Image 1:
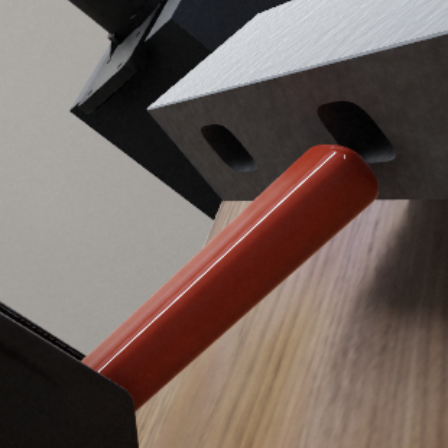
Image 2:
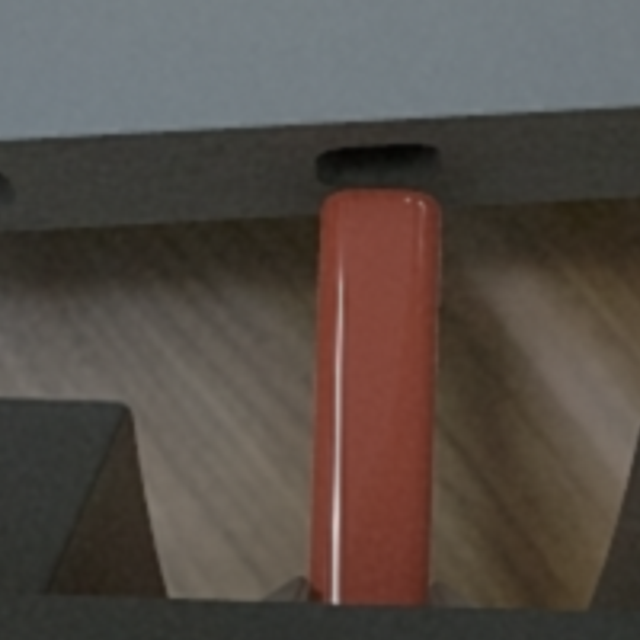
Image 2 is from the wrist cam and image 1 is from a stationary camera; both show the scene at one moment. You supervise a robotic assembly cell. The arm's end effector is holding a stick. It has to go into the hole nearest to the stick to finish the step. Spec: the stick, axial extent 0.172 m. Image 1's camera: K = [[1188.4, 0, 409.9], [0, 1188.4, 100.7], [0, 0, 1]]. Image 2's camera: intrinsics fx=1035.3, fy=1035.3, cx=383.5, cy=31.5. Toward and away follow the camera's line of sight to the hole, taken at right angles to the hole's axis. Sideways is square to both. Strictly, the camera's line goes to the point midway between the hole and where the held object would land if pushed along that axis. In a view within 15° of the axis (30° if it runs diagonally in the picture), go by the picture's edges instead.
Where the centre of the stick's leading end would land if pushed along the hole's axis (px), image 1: [368, 148]
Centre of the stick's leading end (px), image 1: [355, 161]
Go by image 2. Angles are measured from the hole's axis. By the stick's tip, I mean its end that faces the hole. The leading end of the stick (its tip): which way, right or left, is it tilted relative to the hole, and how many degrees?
Right, 5°
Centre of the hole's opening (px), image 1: [355, 132]
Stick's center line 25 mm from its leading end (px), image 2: [377, 342]
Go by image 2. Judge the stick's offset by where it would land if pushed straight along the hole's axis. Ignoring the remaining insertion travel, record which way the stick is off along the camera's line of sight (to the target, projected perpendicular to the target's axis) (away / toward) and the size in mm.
Away, 4 mm
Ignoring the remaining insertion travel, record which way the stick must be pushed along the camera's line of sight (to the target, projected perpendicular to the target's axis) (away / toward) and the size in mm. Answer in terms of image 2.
Toward, 4 mm
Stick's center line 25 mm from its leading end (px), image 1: [258, 252]
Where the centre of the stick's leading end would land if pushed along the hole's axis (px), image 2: [380, 177]
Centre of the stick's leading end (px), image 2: [381, 197]
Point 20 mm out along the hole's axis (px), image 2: [385, 278]
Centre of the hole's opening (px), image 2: [379, 166]
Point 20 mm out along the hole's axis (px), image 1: [281, 202]
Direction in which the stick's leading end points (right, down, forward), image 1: [0.69, -0.64, 0.33]
